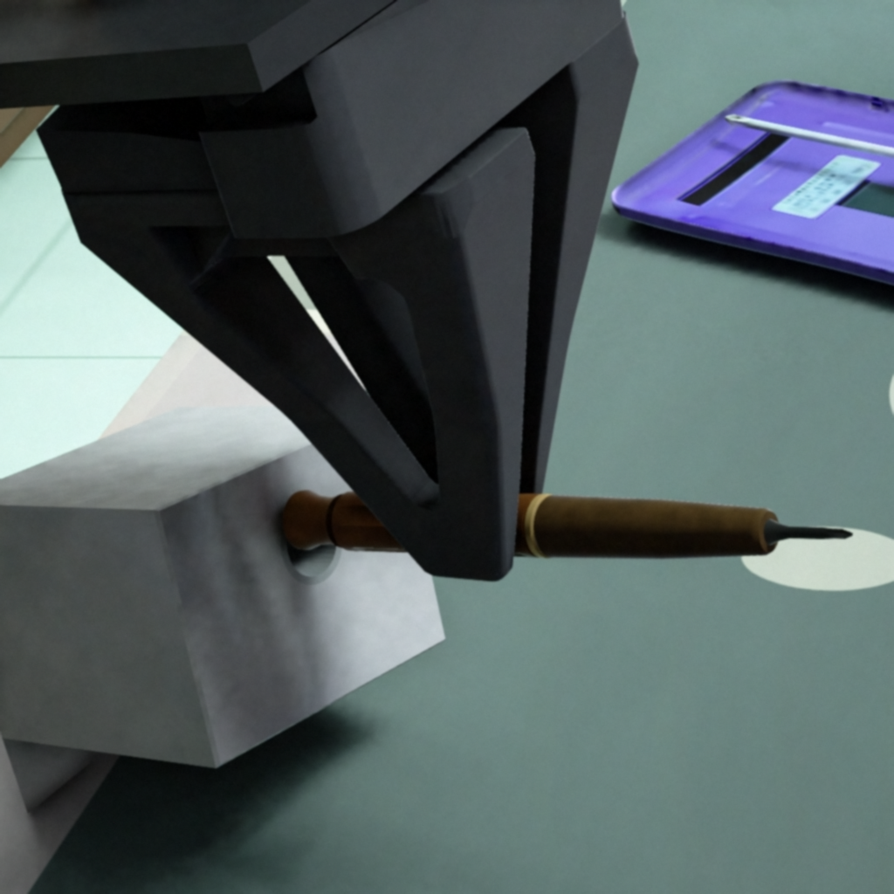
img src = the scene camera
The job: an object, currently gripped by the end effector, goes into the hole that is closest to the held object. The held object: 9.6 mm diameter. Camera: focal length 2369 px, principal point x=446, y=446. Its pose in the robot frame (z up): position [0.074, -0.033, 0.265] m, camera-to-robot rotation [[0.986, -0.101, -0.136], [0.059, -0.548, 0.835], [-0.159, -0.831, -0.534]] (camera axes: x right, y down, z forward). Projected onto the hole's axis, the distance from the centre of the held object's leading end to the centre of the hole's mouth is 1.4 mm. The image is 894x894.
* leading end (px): x=300, y=519
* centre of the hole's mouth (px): x=312, y=541
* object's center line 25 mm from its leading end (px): x=423, y=522
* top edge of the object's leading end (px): x=301, y=489
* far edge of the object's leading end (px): x=319, y=520
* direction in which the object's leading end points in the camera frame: [-0.80, 0.00, 0.60]
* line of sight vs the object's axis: 49 deg
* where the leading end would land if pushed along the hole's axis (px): x=294, y=519
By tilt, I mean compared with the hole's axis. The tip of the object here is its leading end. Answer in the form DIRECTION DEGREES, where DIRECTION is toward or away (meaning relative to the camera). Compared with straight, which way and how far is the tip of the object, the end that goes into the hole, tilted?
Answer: toward 5
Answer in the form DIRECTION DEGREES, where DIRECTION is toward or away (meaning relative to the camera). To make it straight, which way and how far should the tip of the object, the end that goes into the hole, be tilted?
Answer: away 5
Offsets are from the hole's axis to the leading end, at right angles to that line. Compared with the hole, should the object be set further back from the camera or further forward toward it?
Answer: Further back
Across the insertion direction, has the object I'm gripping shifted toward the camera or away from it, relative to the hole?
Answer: It has shifted toward the camera.
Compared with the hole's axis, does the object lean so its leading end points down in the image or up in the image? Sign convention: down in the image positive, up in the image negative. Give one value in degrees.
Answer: 0
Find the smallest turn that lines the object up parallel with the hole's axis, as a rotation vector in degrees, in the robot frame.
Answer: [-1, -3, -5]
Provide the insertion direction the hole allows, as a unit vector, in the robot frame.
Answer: [-0.82, 0.52, -0.24]
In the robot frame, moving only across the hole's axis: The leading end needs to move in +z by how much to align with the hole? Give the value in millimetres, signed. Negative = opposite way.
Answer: -5.1
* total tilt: 5 deg
